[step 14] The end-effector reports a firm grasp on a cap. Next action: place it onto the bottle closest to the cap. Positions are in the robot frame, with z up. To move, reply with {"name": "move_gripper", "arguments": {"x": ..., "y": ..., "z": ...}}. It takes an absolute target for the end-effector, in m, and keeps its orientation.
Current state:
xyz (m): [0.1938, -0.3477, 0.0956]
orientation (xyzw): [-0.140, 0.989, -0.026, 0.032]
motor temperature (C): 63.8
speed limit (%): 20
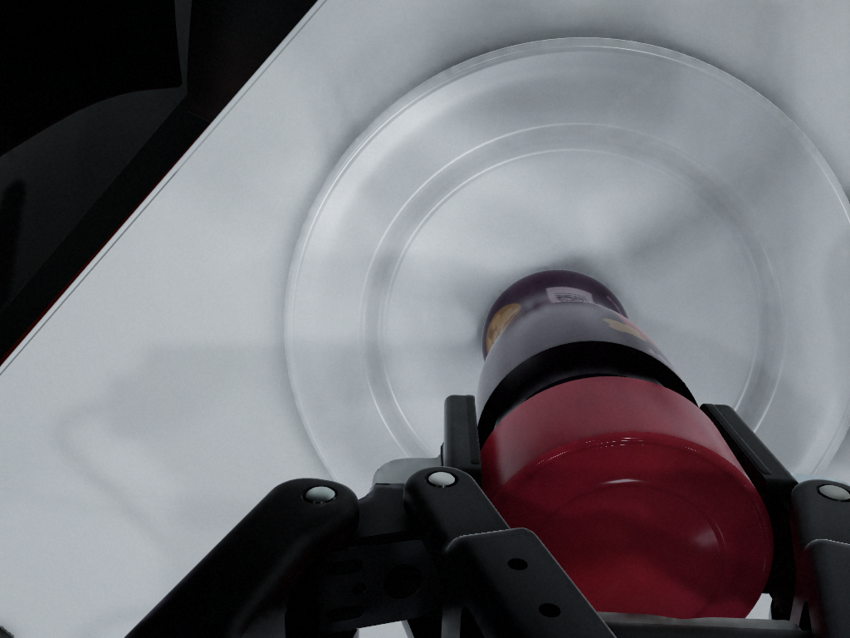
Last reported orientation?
[-0.140, 0.989, -0.026, 0.032]
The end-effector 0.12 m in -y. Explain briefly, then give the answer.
Now at [0.1938, -0.3477, 0.0956]
Move by [0.0000, -0.1200, 0.0000]
x: 0.1938 + 0.0000 = 0.1938
y: -0.3477 - 0.1200 = -0.4677
z: 0.0956 + 0.0000 = 0.0956
=> {"name": "move_gripper", "arguments": {"x": 0.1938, "y": -0.4677, "z": 0.0956}}
